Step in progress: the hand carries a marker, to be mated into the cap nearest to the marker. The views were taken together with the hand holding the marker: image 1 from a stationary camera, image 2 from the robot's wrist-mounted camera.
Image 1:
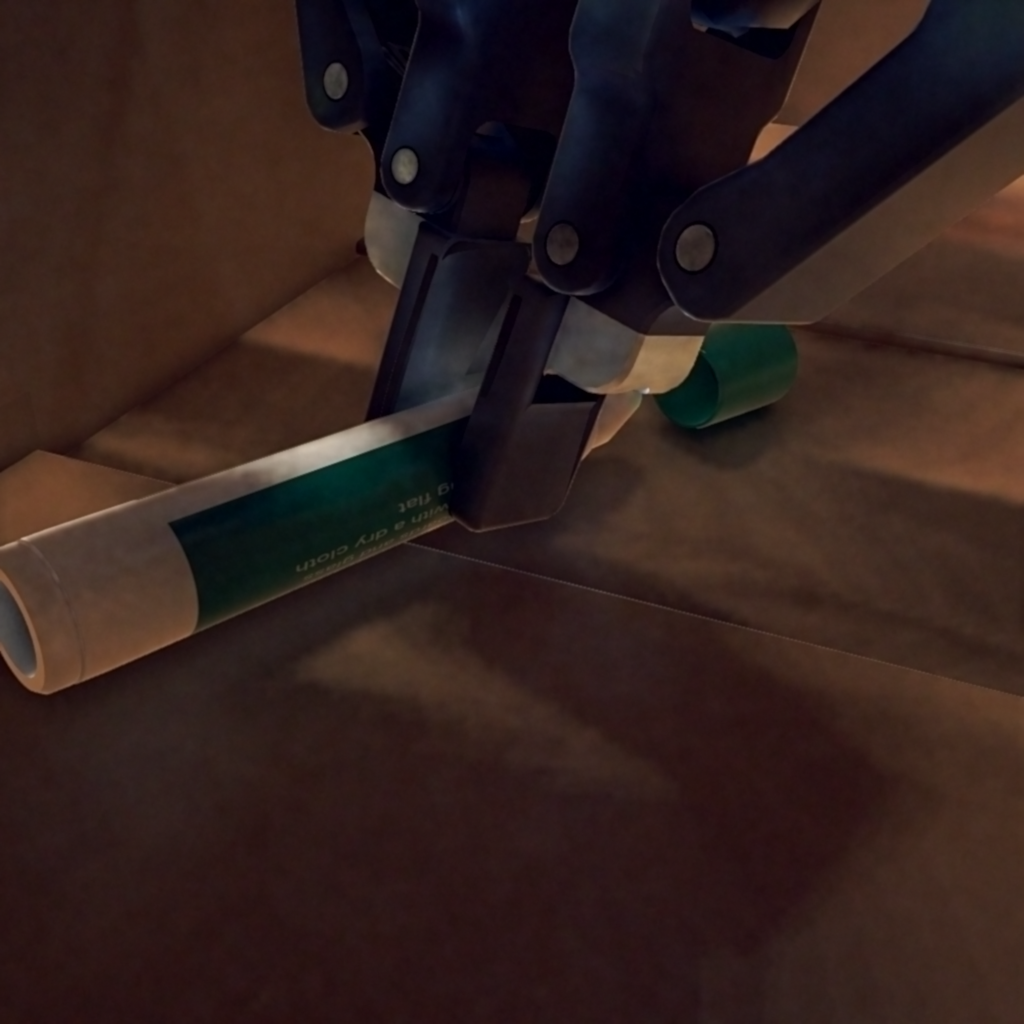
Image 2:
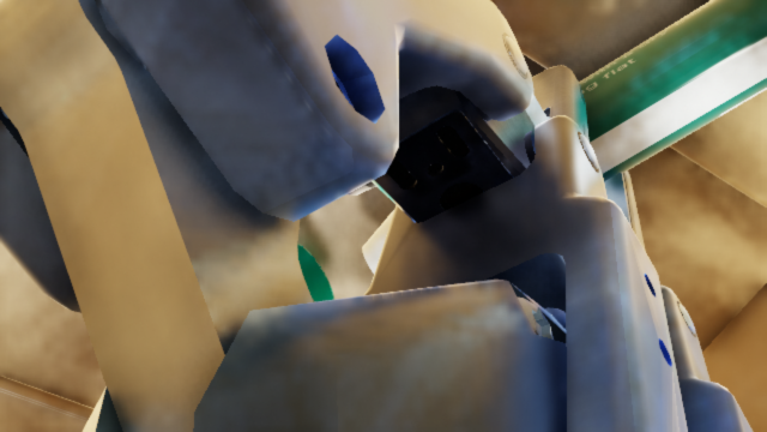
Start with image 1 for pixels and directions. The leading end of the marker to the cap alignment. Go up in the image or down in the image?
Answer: Down
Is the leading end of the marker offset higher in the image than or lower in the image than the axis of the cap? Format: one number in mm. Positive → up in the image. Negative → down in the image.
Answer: +3
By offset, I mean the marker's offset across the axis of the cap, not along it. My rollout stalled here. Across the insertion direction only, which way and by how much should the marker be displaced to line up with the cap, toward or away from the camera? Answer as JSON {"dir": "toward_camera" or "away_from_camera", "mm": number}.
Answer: {"dir": "toward_camera", "mm": 3}
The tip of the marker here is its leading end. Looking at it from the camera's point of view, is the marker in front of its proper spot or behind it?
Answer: behind
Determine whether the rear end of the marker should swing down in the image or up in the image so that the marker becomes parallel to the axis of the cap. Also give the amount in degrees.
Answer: 0.8° down
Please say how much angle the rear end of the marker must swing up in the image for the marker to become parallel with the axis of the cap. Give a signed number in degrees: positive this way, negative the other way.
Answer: -0.8
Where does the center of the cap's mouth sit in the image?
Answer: (684, 386)
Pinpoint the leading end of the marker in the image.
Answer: (624, 390)
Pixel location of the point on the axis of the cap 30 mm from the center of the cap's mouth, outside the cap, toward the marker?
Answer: (574, 433)
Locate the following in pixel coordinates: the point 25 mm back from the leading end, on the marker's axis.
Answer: (525, 428)
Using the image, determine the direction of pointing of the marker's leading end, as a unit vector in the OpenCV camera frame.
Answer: [0.70, -0.32, 0.64]
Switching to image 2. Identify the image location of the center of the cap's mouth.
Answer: (311, 275)
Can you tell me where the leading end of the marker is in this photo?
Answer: (373, 264)
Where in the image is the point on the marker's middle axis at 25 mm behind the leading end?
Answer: (485, 196)
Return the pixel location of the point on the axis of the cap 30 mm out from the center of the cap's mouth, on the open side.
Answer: (441, 193)
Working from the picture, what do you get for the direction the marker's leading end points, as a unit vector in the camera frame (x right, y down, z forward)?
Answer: [-0.83, 0.51, 0.22]
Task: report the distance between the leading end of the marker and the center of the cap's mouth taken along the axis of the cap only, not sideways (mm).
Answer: 11
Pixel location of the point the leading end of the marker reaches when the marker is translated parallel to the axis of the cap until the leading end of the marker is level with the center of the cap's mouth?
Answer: (326, 293)
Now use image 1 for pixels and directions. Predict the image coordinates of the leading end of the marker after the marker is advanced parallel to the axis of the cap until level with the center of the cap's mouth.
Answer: (663, 374)
